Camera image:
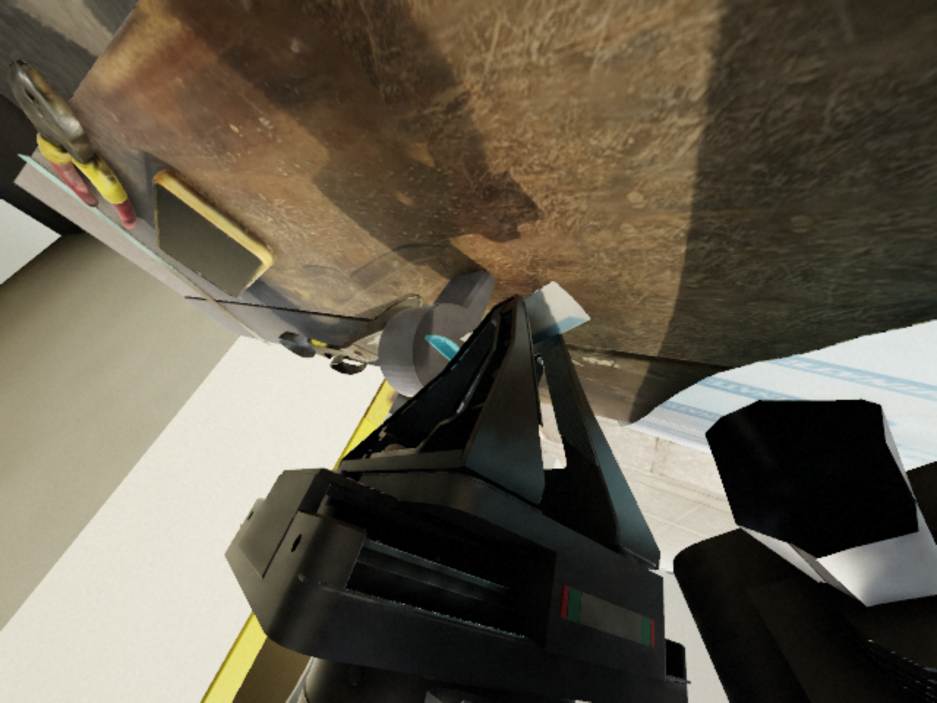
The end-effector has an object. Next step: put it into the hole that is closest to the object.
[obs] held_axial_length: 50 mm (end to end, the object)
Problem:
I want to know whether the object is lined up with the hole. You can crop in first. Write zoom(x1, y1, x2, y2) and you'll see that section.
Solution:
zoom(400, 250, 620, 470)
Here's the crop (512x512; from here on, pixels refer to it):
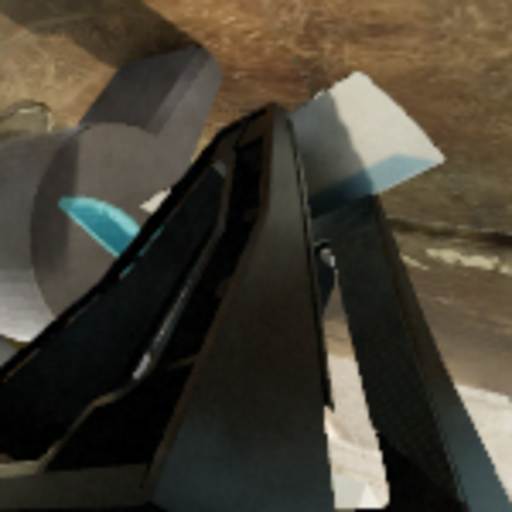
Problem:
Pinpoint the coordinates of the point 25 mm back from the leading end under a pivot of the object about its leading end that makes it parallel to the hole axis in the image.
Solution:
(288, 233)
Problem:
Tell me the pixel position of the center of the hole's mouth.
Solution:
(124, 237)
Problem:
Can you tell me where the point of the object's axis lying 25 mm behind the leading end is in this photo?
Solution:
(280, 181)
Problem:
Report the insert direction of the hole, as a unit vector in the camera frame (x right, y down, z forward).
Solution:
[-0.70, 0.00, 0.71]
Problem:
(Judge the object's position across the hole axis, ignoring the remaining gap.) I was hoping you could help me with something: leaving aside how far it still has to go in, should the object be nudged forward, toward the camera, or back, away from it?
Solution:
forward
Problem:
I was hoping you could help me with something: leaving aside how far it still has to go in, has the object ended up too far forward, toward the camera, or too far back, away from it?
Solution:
back
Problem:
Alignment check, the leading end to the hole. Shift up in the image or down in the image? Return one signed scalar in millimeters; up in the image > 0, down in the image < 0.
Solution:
-0.5
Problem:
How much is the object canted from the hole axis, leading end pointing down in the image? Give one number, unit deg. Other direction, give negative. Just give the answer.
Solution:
21
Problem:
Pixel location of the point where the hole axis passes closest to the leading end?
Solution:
(151, 237)
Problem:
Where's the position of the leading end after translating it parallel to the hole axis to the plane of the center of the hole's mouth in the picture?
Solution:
(156, 234)
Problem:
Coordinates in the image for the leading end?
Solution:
(183, 234)
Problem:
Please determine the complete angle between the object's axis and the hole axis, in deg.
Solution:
21
